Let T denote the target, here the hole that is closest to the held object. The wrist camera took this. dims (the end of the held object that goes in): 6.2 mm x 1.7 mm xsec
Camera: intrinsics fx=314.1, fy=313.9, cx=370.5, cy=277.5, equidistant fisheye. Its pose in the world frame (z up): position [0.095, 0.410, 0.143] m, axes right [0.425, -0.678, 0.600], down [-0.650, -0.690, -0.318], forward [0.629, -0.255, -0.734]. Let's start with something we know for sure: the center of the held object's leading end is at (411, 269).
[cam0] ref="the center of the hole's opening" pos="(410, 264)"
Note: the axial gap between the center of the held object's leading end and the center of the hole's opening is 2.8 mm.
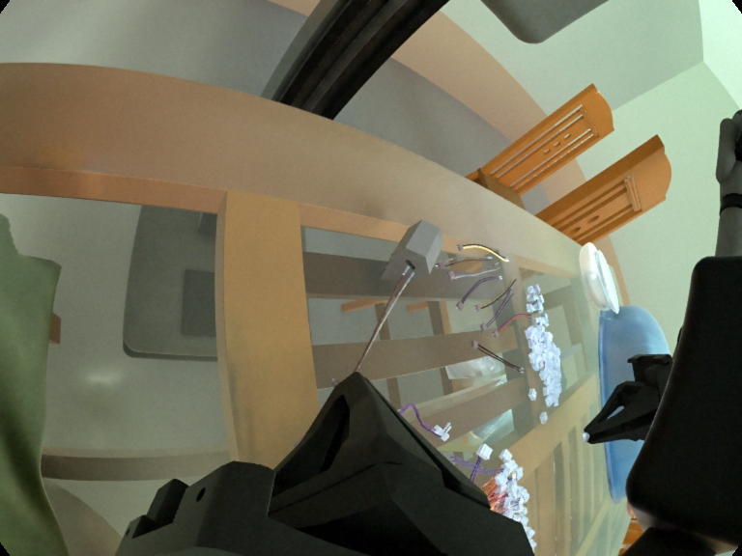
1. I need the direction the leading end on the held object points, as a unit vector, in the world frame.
[0.99, 0.04, 0.11]

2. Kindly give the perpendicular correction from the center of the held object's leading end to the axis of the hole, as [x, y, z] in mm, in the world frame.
[0.0, 1.5, -0.6]

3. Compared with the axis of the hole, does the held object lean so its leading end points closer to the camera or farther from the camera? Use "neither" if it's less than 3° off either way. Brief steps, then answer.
If it were straight, the held object would be seen about 46° from end-on
It's seen about 52° from end-on
Its rear end leans 52 - 46 = 6° farther from the camera, so its leading end points closer to the camera
=> Closer

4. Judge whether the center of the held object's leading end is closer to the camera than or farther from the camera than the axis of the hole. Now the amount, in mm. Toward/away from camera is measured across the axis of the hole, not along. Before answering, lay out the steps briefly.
Leading end at (411, 269), hole at (410, 264)
Gap along the axis ≈ 2.8 mm
Pushed straight in, it lands at (412, 266)
Its miss has a component of 0.2 px farther from the camera
Scale that way ≈ 1.23 px/mm
Offset = 0.2 / 1.23 = 0.2 mm
=> Farther, 0.2 mm

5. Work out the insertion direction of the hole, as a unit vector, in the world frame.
[1.00, 0.00, 0.00]

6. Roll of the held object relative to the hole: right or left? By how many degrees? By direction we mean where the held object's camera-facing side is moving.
Can't tell exactly from this view: probably between 19° left and 12° right. A closer look or another angle would help.

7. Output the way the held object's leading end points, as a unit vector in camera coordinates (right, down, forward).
[0.46, -0.71, 0.54]
